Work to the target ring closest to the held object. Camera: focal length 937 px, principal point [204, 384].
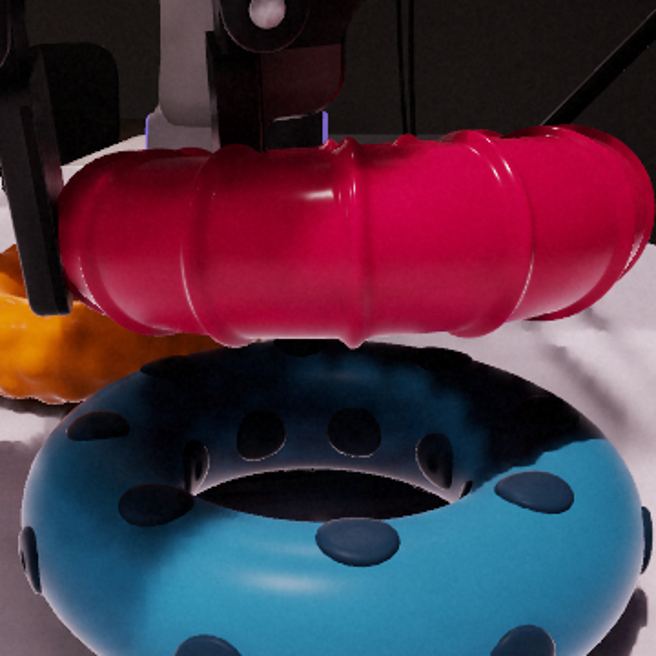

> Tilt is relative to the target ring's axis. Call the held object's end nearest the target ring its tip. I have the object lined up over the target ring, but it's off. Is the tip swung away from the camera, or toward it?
Toward the camera.
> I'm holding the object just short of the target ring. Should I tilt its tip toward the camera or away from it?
Away from the camera.
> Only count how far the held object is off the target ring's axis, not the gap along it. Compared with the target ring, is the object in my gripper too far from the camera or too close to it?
It's too far from the camera.
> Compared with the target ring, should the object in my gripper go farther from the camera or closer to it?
It should go closer to the camera.
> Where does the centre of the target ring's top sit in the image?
[323, 413]
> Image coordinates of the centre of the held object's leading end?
[340, 304]
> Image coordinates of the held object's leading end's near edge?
[340, 357]
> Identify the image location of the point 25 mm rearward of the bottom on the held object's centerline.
[337, 153]
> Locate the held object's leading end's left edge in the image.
[109, 312]
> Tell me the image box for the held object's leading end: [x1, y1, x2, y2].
[110, 271, 593, 355]
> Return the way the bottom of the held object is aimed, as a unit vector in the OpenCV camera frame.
[0.06, 0.97, 0.24]
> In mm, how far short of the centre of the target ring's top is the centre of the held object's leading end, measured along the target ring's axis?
11.3 mm
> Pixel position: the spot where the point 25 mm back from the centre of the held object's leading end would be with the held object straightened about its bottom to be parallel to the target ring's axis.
[343, 154]
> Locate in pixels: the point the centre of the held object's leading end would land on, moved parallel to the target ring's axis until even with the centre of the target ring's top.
[339, 366]
